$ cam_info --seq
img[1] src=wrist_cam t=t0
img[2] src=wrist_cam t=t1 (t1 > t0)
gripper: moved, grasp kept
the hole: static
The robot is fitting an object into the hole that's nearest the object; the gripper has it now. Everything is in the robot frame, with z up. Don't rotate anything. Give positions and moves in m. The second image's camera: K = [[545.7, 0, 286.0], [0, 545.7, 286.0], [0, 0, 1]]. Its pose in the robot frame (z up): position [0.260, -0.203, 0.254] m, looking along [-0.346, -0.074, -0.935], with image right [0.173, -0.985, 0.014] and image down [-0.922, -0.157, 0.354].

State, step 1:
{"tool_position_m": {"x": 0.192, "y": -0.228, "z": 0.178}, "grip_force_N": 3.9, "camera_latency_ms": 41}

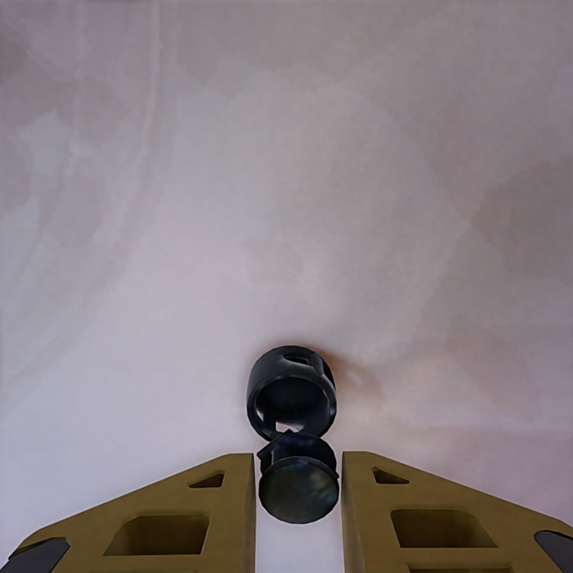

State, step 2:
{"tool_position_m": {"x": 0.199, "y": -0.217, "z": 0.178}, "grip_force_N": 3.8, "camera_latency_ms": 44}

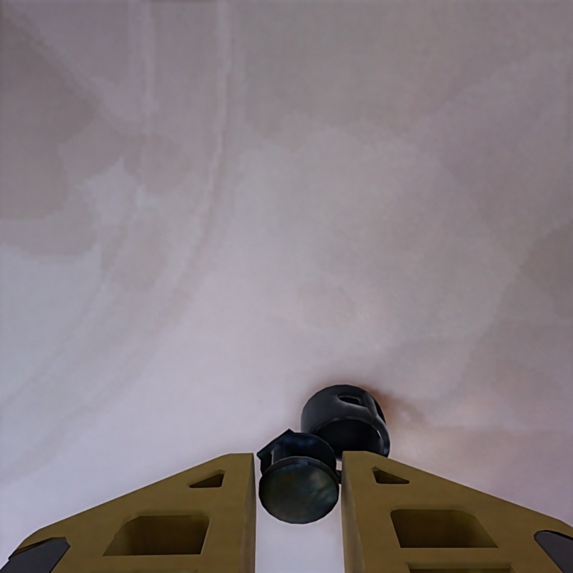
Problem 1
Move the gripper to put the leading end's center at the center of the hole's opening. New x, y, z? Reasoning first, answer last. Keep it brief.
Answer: Now at {"x": 0.199, "y": -0.217, "z": 0.178}
Move by {"x": 0.000, "y": -0.009, "z": -0.005}
x: 0.199 + 0.000 = 0.199
y: -0.217 - 0.009 = -0.226
z: 0.178 - 0.005 = 0.173
So: {"x": 0.199, "y": -0.226, "z": 0.173}
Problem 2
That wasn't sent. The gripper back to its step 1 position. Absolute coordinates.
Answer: {"x": 0.192, "y": -0.228, "z": 0.178}
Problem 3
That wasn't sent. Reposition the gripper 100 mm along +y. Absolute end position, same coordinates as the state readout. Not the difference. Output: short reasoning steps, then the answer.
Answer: Now at {"x": 0.199, "y": -0.217, "z": 0.178}
Move by {"x": 0.000, "y": 0.100, "z": 0.000}
x: 0.199 + 0.000 = 0.199
y: -0.217 + 0.100 = -0.117
z: 0.178 + 0.000 = 0.178
So: {"x": 0.199, "y": -0.117, "z": 0.178}
